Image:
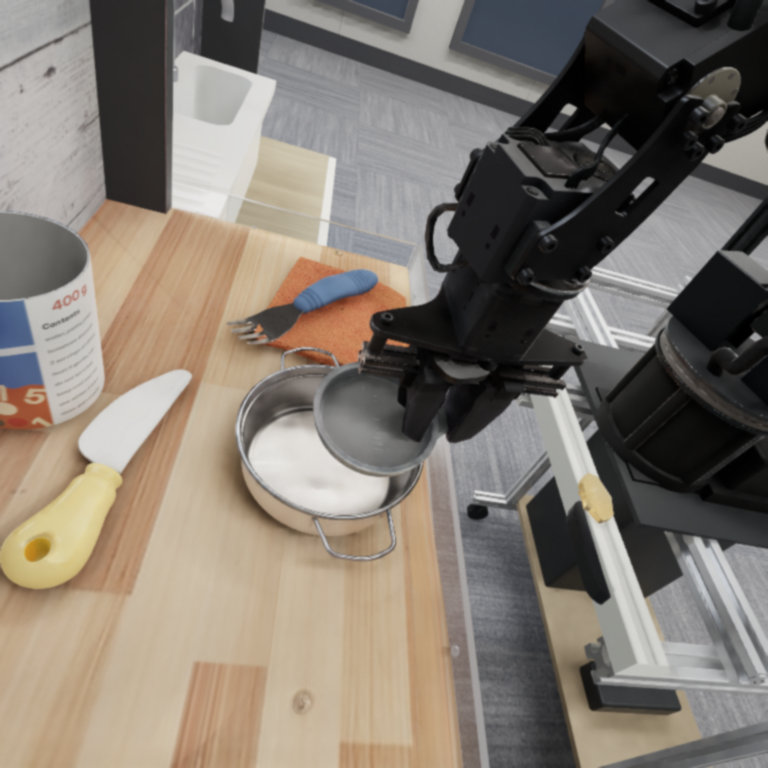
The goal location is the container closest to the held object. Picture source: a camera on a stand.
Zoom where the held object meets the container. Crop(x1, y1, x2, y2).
crop(100, 210, 520, 630)
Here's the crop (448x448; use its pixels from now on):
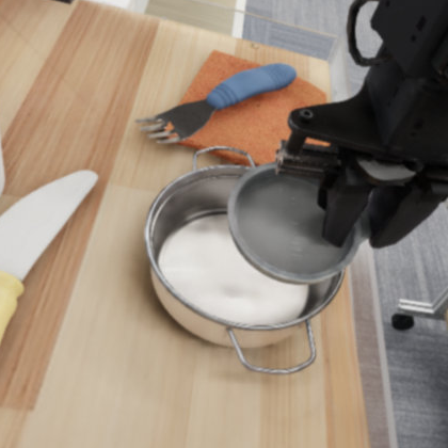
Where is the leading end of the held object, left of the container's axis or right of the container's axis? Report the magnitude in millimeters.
Right, 16.3 mm
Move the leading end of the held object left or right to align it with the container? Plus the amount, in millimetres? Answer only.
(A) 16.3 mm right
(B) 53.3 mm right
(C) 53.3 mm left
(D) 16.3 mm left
D
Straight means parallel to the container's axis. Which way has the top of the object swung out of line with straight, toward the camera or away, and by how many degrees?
Toward the camera, 8°
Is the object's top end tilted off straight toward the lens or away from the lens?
Toward the lens, 8 degrees.
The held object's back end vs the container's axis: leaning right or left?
Right
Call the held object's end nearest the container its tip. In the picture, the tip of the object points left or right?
left
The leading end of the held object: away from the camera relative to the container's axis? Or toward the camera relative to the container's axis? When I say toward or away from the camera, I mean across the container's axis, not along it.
Away
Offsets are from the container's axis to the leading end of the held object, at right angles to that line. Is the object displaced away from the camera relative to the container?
Yes
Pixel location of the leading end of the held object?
(291, 226)
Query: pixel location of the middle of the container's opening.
(250, 236)
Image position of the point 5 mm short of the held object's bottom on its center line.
(294, 220)
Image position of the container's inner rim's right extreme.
(340, 273)
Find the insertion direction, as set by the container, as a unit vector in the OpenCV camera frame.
[-0.29, 0.67, 0.68]
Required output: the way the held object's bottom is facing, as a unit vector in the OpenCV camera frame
[-0.30, 0.56, 0.77]
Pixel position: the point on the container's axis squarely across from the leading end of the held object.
(255, 222)
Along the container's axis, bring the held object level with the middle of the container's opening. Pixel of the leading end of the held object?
(285, 240)
